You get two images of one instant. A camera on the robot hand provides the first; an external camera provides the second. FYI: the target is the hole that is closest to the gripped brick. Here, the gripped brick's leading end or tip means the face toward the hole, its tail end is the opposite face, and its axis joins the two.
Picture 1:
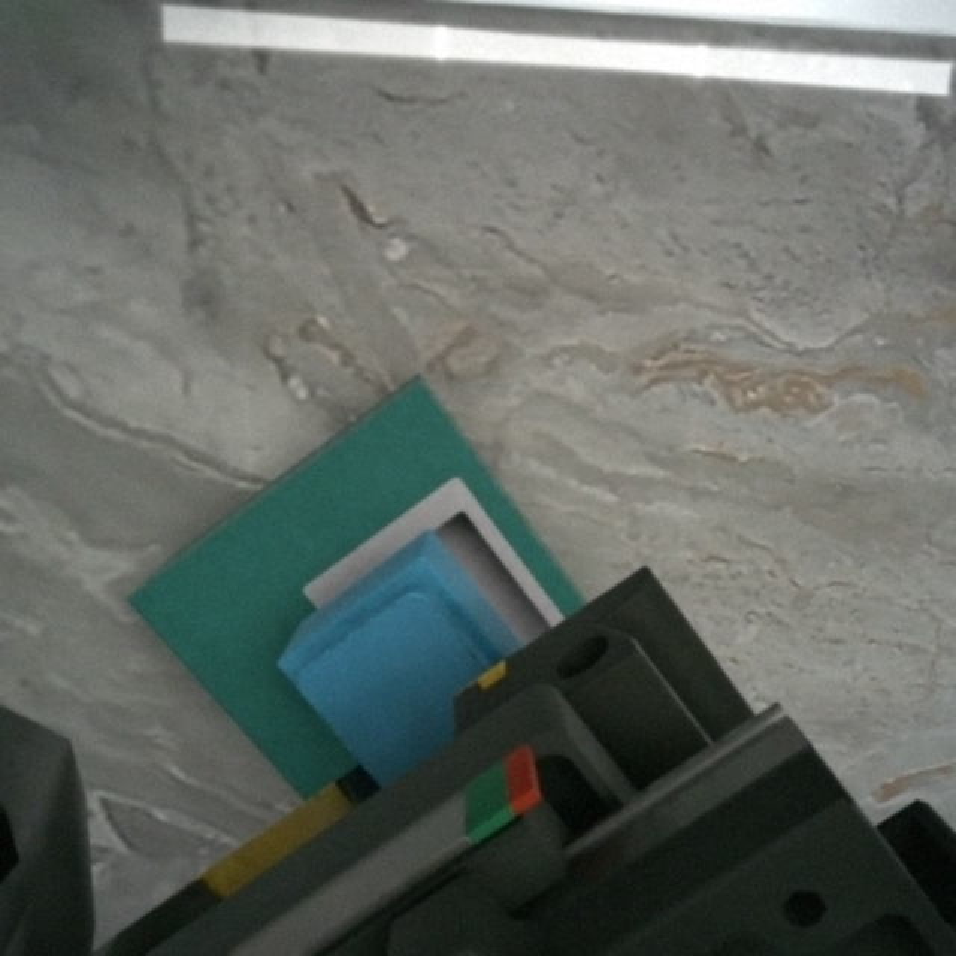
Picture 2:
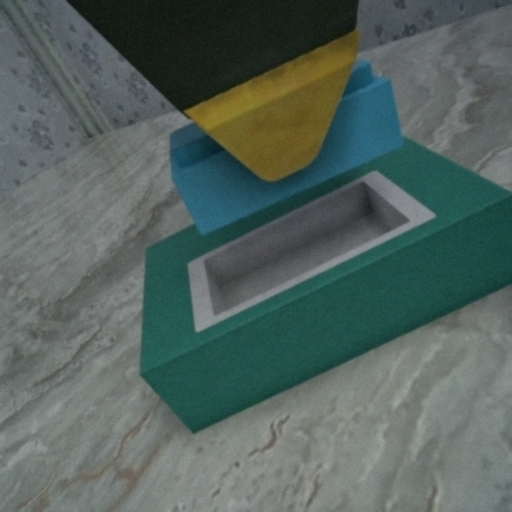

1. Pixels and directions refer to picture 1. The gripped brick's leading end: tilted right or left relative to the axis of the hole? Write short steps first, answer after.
Leading end at (465, 700)
10 mm back along its center line: (464, 725)
If it were straight, that would be at (468, 725)
The difference has a component of 4.2 px left
At about 5.46 px/mm, that's 4.2 / 5.46 = 0.8 mm
Its tail end leans asin(0.8 / 10) = 5° that way, so its leading end points right
Answer: Right

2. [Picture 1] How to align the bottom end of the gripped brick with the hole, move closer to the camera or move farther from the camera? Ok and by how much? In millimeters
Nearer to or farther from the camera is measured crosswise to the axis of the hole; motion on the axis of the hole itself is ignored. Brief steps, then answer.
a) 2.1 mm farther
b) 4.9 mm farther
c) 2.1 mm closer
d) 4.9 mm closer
Picture 1: leading end at (465, 700), hole at (487, 670)
Picture 2: leading end at (288, 175), hole at (295, 242)
Let g be the gap along the axis, d the offset away from picture 1's camera, and s the offset to the right in picture 1
s ≈ -5.7 mm
In picture 1 it looks 4.6 mm out along the axis: 0.42 g + 0.91 d + 0.03 s = 4.6
In picture 2 it looks 20.3 mm out along the axis: 0.84 g + 0.21 d - 0.5 s = 20.3
Solving: g = 22.0 mm, d = -4.9 mm
Answer: b

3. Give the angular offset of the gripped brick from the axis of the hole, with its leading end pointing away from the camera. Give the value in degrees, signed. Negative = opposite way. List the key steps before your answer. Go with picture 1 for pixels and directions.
If it were straight, the gripped brick would be seen about 26° from end-on
It's seen about 26° from end-on
Its tail end leans 26 - 26 = 0°
Answer: 0

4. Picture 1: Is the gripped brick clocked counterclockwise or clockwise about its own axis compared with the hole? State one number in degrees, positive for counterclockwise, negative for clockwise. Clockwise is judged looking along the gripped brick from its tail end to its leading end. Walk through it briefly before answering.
Across its leading end, its midline runs from (401, 745) to (530, 654)
Matched to the hole, that would run from (400, 744) to (531, 655)
So it's rolled about 1° counterclockwise
Answer: 1
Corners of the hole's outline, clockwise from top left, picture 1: (333, 603), (462, 509), (632, 734), (510, 819)
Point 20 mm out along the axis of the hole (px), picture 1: (496, 713)
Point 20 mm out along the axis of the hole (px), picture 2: (273, 194)
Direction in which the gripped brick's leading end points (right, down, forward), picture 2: [0.36, 0.80, 0.48]
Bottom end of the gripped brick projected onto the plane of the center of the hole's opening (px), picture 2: (311, 229)
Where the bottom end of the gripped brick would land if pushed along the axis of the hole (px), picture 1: (458, 655)
